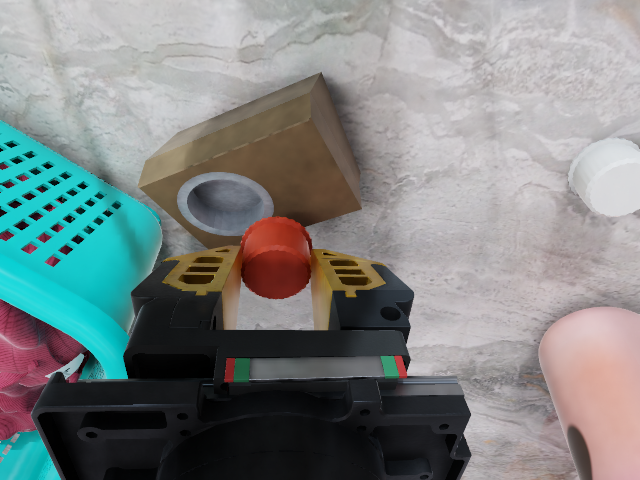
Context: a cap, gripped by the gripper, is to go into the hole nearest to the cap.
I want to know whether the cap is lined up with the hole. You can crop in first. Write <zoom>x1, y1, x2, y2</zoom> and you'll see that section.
<zoom>160, 110, 430, 380</zoom>
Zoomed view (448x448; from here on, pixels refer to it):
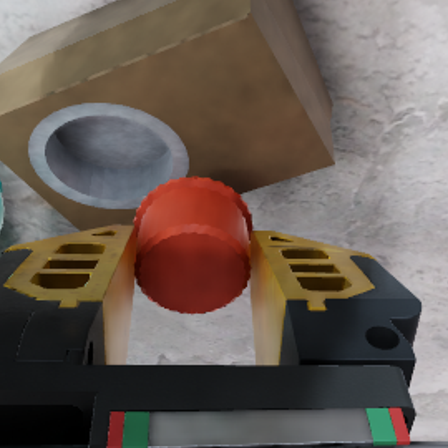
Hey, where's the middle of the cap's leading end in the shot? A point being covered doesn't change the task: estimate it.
(193, 226)
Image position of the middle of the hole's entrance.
(109, 160)
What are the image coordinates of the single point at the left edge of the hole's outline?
(44, 154)
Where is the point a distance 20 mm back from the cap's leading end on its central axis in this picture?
(193, 272)
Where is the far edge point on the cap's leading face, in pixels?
(187, 272)
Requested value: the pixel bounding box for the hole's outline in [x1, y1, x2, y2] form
[45, 115, 173, 200]
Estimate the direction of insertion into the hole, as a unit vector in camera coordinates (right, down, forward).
[-0.03, -0.79, 0.61]
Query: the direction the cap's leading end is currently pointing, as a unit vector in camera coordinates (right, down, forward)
[-0.07, -0.57, 0.82]
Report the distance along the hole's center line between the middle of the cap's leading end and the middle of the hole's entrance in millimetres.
17.3 mm
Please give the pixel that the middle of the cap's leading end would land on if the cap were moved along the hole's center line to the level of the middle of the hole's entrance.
(195, 179)
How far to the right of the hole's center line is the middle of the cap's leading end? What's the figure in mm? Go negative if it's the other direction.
24.6
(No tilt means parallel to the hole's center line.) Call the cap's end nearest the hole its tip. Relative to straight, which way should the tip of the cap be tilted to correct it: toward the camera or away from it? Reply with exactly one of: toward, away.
toward
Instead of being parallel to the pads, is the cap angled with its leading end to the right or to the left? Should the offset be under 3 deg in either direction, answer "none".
none
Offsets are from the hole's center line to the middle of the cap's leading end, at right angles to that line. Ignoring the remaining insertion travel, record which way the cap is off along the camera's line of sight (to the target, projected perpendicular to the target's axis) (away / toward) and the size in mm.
Away, 4.8 mm
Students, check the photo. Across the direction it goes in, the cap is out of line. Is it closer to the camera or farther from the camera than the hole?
Farther
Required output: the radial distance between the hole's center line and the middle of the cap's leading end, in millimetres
25.1 mm
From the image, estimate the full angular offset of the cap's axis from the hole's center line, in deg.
17.8 deg
